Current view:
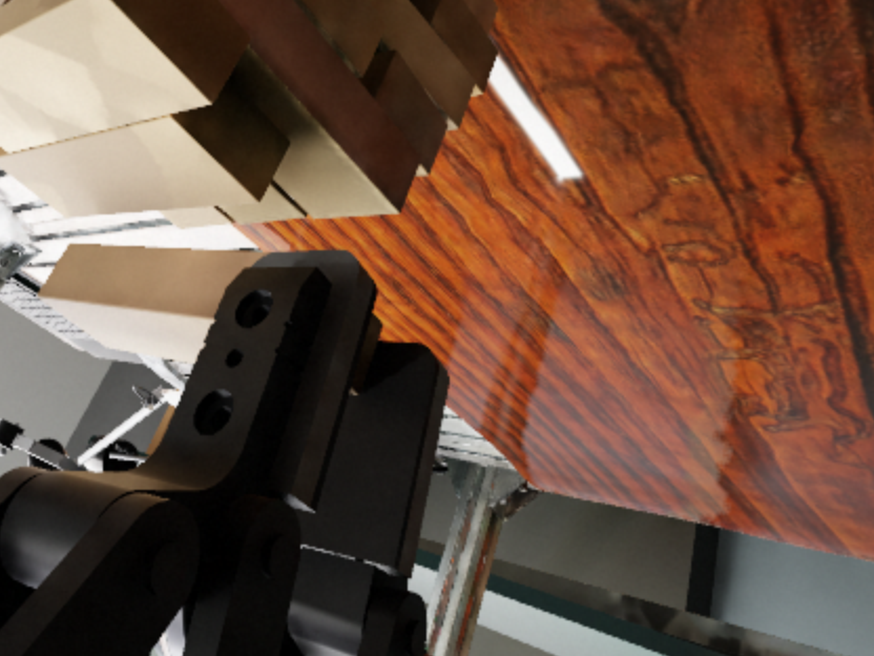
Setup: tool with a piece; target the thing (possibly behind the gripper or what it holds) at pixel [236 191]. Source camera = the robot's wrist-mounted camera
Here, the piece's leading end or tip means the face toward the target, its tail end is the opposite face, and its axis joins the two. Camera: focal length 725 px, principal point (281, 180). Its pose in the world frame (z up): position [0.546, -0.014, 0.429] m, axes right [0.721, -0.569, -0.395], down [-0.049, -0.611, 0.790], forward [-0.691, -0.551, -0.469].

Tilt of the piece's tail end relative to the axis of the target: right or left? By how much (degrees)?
right, 1°
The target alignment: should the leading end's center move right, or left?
left
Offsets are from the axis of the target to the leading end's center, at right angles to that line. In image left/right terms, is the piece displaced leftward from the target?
No
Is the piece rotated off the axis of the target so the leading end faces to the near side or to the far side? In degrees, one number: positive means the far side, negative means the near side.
1
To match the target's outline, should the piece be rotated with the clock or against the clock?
against
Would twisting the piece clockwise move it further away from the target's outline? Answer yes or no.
Yes
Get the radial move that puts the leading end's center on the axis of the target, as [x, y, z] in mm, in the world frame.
[-4.5, 1.5, 0.0]
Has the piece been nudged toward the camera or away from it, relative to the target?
Toward it
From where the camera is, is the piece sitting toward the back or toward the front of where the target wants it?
front
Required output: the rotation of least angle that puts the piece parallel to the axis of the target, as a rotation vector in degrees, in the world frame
[0, -2, 0]
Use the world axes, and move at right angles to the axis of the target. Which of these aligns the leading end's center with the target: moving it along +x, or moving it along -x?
-x
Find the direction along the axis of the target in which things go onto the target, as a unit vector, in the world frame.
[0.00, 0.00, -1.00]
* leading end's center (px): (210, 278)
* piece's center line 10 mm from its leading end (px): (190, 319)
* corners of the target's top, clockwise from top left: (166, 160), (241, 152), (307, 222), (232, 223)
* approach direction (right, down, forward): [0.39, -0.79, 0.47]
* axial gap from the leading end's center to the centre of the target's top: 23 mm
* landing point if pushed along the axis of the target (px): (253, 194)
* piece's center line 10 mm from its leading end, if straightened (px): (189, 319)
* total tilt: 2°
